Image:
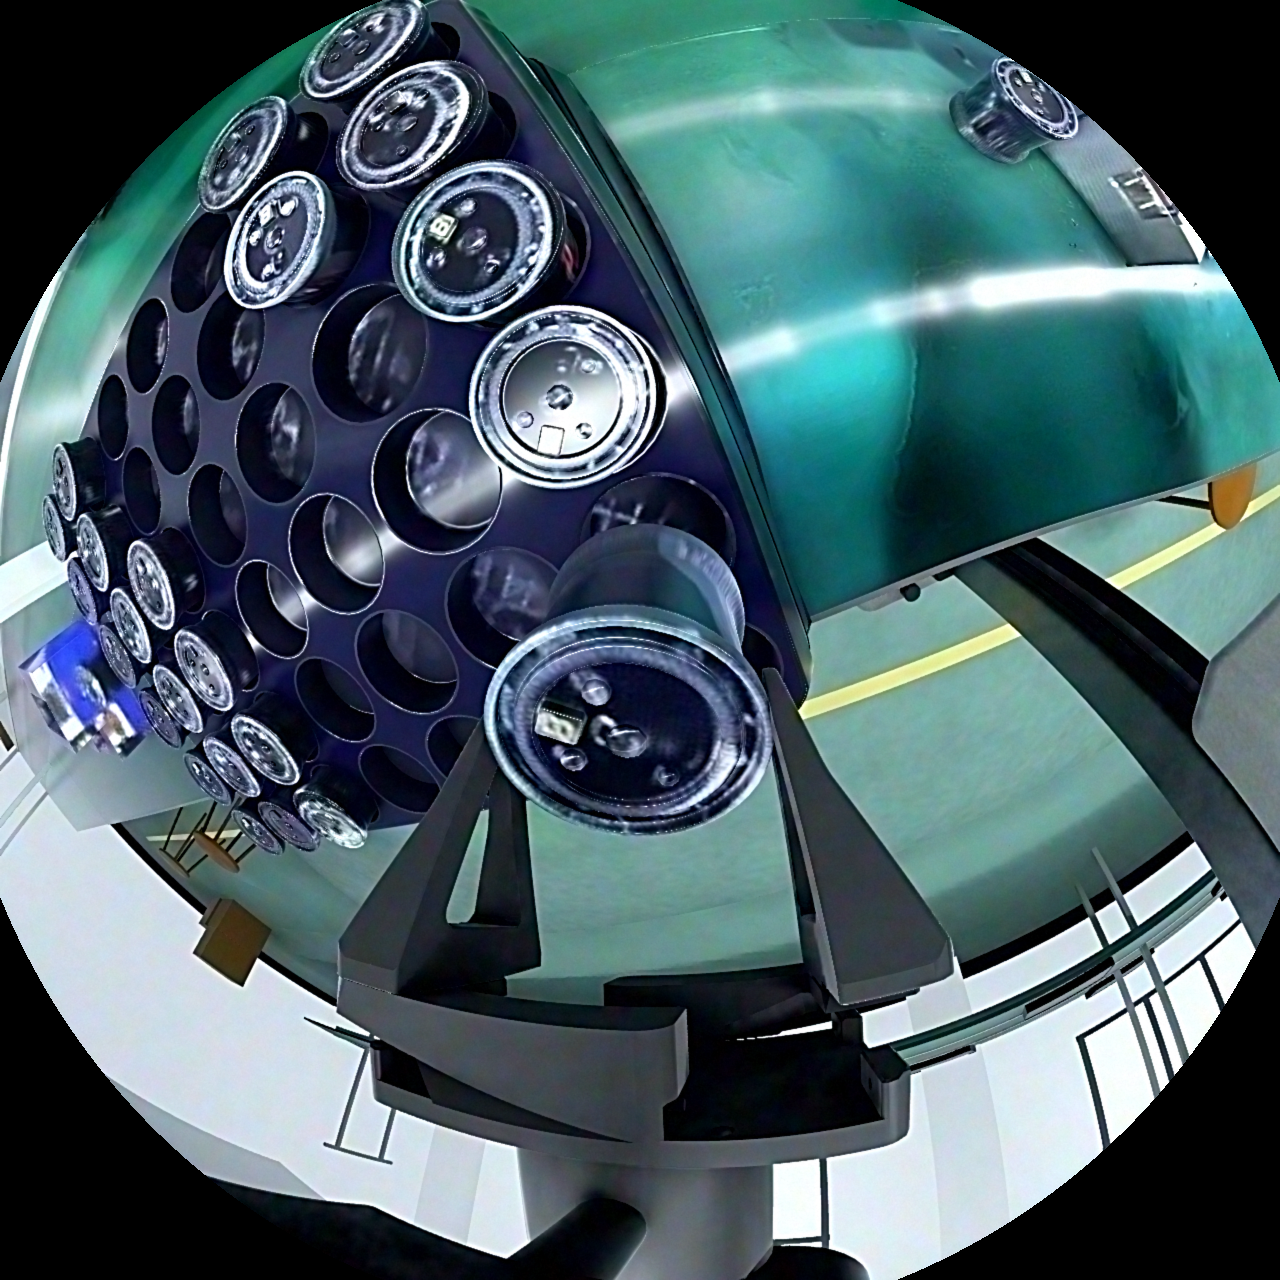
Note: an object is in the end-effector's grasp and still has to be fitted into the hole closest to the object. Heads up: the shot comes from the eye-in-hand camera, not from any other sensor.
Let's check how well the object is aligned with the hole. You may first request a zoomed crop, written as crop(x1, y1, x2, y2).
crop(350, 330, 810, 790)
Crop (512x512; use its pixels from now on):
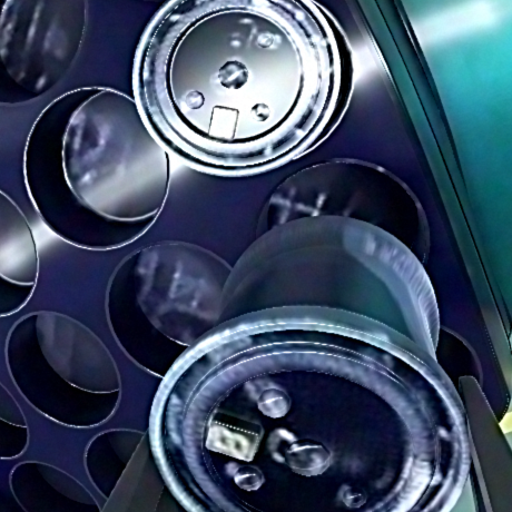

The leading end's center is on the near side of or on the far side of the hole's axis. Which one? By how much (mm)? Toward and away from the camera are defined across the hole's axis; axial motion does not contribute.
Far side, 5.4 mm

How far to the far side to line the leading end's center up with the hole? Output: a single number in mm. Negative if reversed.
-5.4

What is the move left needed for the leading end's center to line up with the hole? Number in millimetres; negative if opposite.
-0.6

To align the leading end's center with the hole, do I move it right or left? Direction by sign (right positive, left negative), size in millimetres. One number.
0.6

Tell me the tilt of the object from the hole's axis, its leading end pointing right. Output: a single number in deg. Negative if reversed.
1

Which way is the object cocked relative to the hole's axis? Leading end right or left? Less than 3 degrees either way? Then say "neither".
neither
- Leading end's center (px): (329, 316)
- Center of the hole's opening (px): (339, 245)
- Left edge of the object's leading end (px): (225, 304)
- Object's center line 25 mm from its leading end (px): (323, 355)
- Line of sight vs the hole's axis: 19 degrees
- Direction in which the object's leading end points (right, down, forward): [0.08, -0.50, 0.86]
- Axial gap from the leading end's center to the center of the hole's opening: 56.2 mm
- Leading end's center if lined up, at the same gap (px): (332, 302)
